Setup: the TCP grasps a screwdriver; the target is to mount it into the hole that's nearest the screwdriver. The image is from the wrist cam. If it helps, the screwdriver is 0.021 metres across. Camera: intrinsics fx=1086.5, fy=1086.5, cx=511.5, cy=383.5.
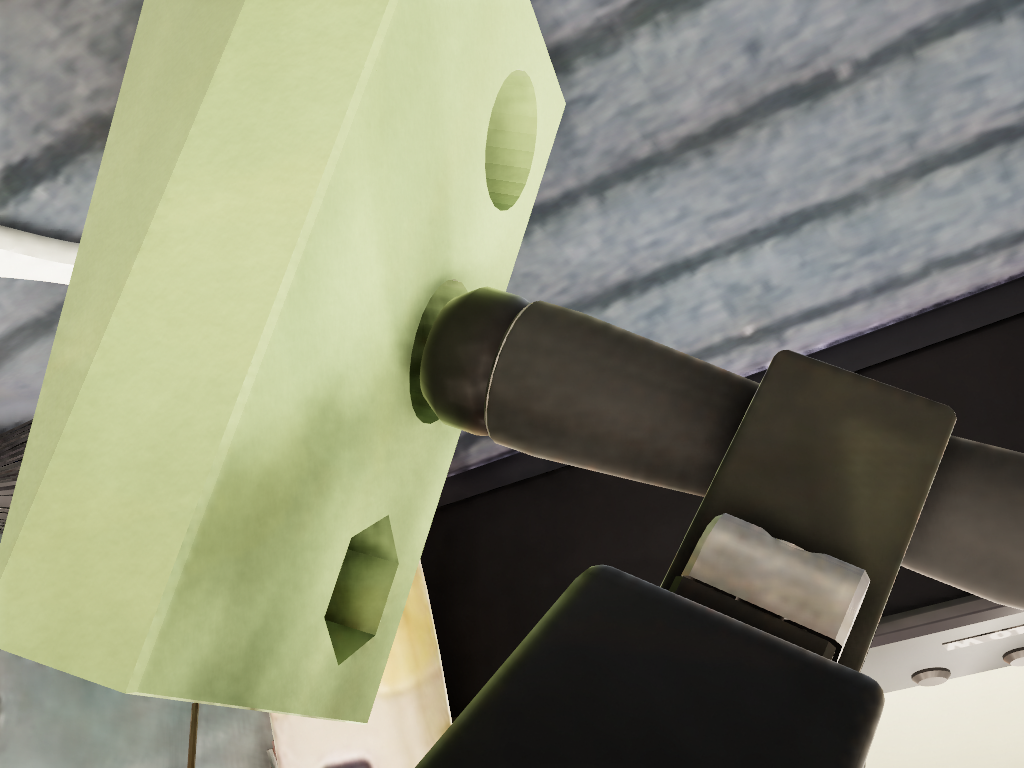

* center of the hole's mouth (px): [442, 351]
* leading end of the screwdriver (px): [437, 346]
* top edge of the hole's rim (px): [457, 279]
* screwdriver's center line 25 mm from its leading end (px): [596, 396]
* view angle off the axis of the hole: 68°
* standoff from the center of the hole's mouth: 2 mm
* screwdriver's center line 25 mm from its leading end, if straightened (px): [601, 380]
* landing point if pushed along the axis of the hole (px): [427, 344]

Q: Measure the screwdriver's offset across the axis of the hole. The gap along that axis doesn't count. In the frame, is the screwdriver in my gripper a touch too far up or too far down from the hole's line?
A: up

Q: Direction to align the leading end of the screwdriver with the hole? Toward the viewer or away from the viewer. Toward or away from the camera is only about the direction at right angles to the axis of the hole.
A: away

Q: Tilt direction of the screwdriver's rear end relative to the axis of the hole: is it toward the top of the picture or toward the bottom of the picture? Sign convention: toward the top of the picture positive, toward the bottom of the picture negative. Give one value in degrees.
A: -5
